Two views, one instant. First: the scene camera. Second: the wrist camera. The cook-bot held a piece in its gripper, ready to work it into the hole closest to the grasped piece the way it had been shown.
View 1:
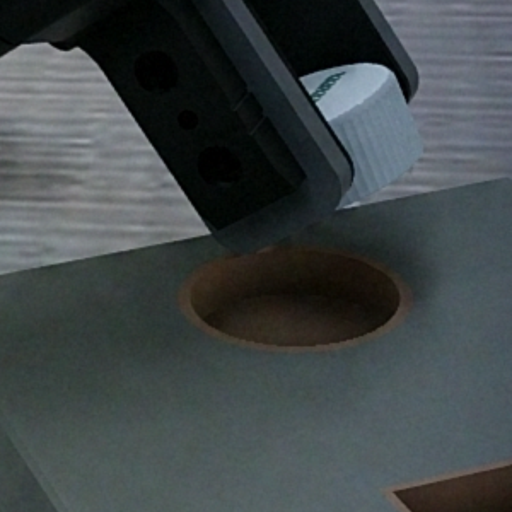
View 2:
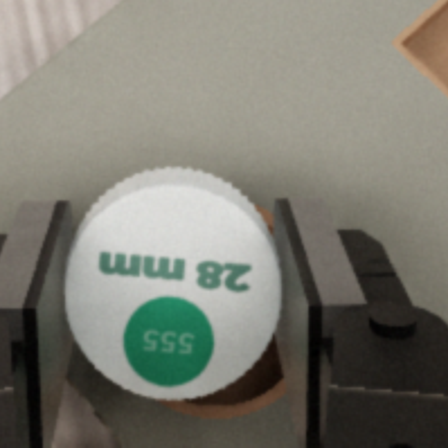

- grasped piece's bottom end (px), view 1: (325, 182)
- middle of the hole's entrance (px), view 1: (294, 296)
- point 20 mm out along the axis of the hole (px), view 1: (295, 176)
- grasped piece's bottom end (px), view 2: (173, 269)
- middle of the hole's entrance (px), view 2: (214, 303)
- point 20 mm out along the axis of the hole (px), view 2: (219, 283)
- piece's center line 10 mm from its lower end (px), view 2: (173, 284)
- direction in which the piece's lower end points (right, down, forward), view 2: [0.01, 0.00, 1.00]
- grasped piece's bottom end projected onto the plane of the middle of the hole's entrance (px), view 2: (173, 287)
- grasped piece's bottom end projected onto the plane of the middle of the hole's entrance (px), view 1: (323, 279)
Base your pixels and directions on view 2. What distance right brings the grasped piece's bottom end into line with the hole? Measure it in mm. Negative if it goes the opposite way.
7
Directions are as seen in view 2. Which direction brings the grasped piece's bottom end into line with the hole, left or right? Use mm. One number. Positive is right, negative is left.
7
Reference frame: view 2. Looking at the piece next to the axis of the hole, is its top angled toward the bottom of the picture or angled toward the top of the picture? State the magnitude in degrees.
down, 22 degrees
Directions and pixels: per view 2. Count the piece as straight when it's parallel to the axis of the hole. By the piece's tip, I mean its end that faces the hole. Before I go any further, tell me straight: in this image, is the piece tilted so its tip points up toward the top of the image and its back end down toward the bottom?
Yes
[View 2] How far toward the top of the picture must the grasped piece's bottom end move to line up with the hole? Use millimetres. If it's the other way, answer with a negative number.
-3
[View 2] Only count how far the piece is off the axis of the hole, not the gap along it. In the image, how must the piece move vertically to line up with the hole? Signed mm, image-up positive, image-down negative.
-3 mm
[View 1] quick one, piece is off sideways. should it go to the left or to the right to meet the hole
to the left
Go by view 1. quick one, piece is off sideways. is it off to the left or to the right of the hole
to the right
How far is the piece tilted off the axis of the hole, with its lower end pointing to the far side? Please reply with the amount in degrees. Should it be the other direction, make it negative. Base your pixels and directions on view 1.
-7
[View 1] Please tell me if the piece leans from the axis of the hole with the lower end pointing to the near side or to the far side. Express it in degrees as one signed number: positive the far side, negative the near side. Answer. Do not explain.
-7
